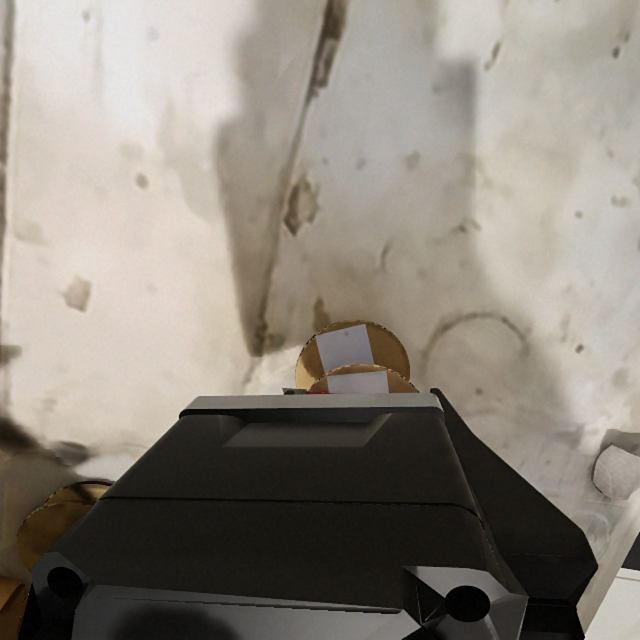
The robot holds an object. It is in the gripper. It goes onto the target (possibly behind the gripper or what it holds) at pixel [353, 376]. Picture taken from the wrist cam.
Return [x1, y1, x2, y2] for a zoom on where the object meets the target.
[280, 260, 530, 510]
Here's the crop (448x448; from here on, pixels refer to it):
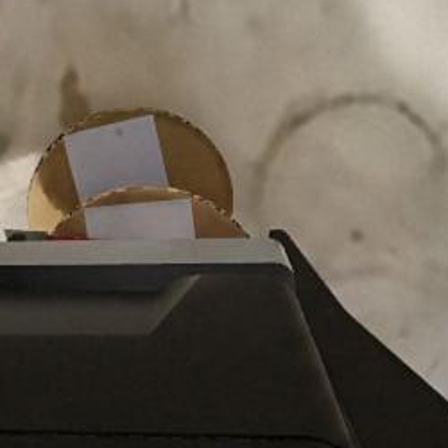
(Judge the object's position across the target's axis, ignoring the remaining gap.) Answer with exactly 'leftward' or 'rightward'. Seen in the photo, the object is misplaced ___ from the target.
leftward
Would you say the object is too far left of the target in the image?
Yes
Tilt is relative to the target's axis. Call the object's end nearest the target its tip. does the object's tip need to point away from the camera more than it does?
no
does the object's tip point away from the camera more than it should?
yes
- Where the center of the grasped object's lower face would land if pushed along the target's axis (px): [128, 242]
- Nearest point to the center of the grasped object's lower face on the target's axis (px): [153, 266]
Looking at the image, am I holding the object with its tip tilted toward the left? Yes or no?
No
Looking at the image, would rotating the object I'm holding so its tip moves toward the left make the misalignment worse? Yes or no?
No
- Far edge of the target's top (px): [161, 295]
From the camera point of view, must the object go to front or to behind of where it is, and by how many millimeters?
To front, 9.0 mm
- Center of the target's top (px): [131, 208]
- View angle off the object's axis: 21.8 degrees
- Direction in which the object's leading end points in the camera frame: [0.13, -0.12, 0.98]
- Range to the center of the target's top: 19.8 cm
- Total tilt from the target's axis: 15.0 degrees
